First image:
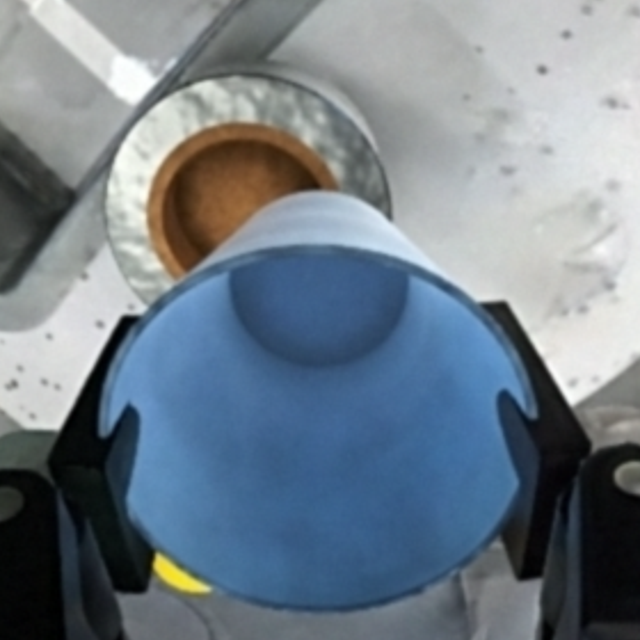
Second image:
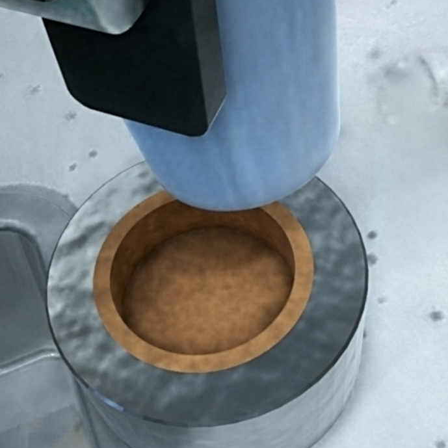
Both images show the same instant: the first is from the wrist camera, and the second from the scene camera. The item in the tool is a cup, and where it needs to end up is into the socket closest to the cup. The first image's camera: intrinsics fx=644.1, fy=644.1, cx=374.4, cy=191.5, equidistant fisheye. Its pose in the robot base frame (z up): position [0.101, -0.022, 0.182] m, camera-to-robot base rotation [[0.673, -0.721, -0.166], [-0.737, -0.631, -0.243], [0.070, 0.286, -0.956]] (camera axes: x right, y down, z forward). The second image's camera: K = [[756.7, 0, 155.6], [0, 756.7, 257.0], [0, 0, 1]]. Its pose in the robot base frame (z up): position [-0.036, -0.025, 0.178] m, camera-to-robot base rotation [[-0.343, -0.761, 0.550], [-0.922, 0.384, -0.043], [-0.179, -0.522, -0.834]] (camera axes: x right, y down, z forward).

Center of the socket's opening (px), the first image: [244, 222]
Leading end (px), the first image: [318, 281]
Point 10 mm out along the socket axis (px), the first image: [238, 237]
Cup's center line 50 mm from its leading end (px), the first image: [318, 393]
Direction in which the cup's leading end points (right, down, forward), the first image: [-0.08, -0.16, 0.98]
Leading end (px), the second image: [242, 138]
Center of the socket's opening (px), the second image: [200, 269]
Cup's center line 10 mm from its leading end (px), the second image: [232, 101]
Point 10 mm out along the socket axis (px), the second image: [194, 245]
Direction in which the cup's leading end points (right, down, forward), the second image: [0.29, 0.57, 0.77]
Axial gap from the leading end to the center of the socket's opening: 25.2 mm
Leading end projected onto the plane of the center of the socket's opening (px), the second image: [252, 211]
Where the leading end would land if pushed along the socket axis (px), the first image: [320, 238]
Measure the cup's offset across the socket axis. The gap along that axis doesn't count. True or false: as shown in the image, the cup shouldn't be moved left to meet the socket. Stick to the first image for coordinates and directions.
False
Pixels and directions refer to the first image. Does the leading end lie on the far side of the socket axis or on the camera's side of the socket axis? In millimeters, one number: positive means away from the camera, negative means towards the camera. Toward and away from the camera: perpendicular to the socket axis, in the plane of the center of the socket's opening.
0.2
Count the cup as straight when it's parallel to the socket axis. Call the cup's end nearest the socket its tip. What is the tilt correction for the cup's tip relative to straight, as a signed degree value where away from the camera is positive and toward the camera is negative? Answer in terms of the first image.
-8°
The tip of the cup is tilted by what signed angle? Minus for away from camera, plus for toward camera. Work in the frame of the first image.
-8°
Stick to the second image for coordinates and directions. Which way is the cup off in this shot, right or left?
It's off to the right.
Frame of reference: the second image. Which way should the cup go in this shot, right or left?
It should go left.
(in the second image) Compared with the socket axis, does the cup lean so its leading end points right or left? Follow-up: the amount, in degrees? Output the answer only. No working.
Right, 6 deg
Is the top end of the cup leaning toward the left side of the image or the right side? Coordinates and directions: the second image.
Left side
